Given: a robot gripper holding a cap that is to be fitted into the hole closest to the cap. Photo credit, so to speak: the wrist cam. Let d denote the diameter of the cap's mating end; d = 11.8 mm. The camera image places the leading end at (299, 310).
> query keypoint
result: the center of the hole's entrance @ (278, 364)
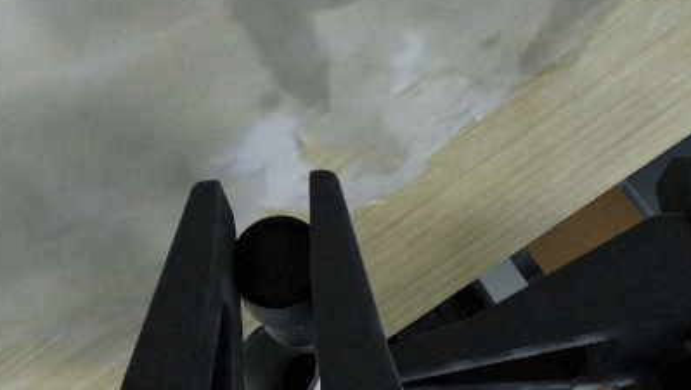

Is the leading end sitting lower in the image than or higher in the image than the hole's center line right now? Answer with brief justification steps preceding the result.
Leading end at (299, 310), hole at (278, 364)
Gap along the axis ≈ 1.2 mm
Pushed straight in, it lands at (301, 312)
Its miss has a component of 50.3 px toward the top of the picture
Scale that way ≈ 6.42 px/mm
Offset = 50.3 / 6.42 = 7.8 mm
So: higher
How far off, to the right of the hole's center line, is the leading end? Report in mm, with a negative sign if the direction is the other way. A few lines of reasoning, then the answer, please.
Leading end at (299, 310), hole at (278, 364)
Gap along the axis ≈ 1.2 mm
Pushed straight in, it lands at (301, 312)
Its miss has a component of 22.0 px right
Scale that way ≈ 6.11 px/mm
Offset = 22.0 / 6.11 = 3.6 mm
So: +3.6
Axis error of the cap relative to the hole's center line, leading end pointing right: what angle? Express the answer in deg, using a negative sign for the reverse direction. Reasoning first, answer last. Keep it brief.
Leading end at (299, 310)
20 mm back along its center line: (281, 268)
If it were straight, that would be at (261, 274)
The difference has a component of 19.5 px right
At about 6.87 px/mm, that's 19.5 / 6.87 = 2.8 mm
Its tail end leans asin(2.8 / 20) = 8° that way, so its leading end points left
So: -8
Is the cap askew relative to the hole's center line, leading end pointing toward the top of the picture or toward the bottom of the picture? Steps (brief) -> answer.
Leading end at (299, 310)
20 mm back along its center line: (281, 268)
If it were straight, that would be at (261, 274)
The difference has a component of 5.0 px toward the top of the picture
At about 7.0 px/mm, that's 5.0 / 7.0 = 0.7 mm
Its tail end leans asin(0.7 / 20) = 2° that way, so its leading end points toward the bottom of the picture
So: down
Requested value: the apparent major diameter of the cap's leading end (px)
75 px
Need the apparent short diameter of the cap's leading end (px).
72 px
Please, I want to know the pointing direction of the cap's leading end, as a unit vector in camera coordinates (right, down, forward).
[0.11, 0.51, 0.85]
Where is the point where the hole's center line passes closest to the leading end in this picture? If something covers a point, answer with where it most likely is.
(276, 362)
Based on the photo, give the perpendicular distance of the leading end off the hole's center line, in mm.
8.6 mm
